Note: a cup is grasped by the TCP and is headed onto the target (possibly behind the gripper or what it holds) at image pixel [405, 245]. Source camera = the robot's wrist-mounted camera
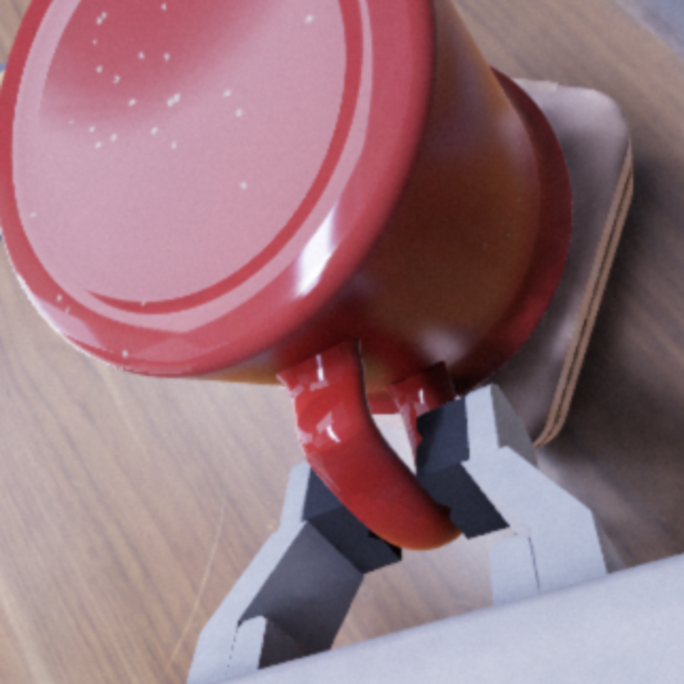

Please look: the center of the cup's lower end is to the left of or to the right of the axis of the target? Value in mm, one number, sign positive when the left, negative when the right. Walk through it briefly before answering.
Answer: Leading end at (384, 232), target at (405, 245)
Gap along the axis ≈ 15.3 mm
Pushed straight on, it lands at (404, 246)
Its miss has a component of 1.0 px to the left
Scale that way ≈ 3.41 px/mm
Offset = 1.0 / 3.41 = 0.3 mm
Answer: 0.3
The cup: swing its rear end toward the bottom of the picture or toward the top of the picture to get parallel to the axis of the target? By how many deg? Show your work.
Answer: Leading end at (384, 232)
50 mm back along its center line: (276, 167)
If it were straight, that would be at (286, 167)
The difference has a component of 1.8 px toward the top of the picture
At about 5.22 px/mm, that's 1.8 / 5.22 = 0.3 mm
Its rear end leans asin(0.3 / 50) = 0° that way
Answer: 0 deg
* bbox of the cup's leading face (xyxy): [235, 53, 573, 414]
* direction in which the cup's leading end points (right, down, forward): [0.43, 0.06, 0.90]
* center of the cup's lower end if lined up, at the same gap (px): (385, 232)
